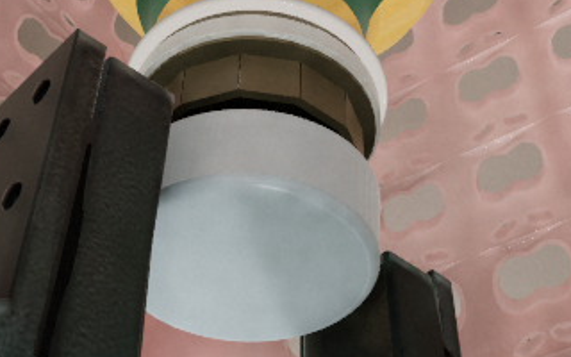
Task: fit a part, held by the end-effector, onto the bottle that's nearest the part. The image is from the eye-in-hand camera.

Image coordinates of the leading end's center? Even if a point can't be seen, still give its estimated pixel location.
(249, 201)
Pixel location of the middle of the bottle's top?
(252, 172)
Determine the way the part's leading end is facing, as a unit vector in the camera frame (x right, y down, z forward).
[0.01, -0.71, 0.70]
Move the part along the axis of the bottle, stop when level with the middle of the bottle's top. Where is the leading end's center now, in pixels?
(250, 186)
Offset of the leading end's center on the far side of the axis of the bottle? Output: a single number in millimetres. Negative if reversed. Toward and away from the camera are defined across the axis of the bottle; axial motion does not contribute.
3.1
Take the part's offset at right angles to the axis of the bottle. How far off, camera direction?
3.1 mm too far from the camera.
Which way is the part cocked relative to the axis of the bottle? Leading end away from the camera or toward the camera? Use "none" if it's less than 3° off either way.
none
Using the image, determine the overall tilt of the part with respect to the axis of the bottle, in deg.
0°
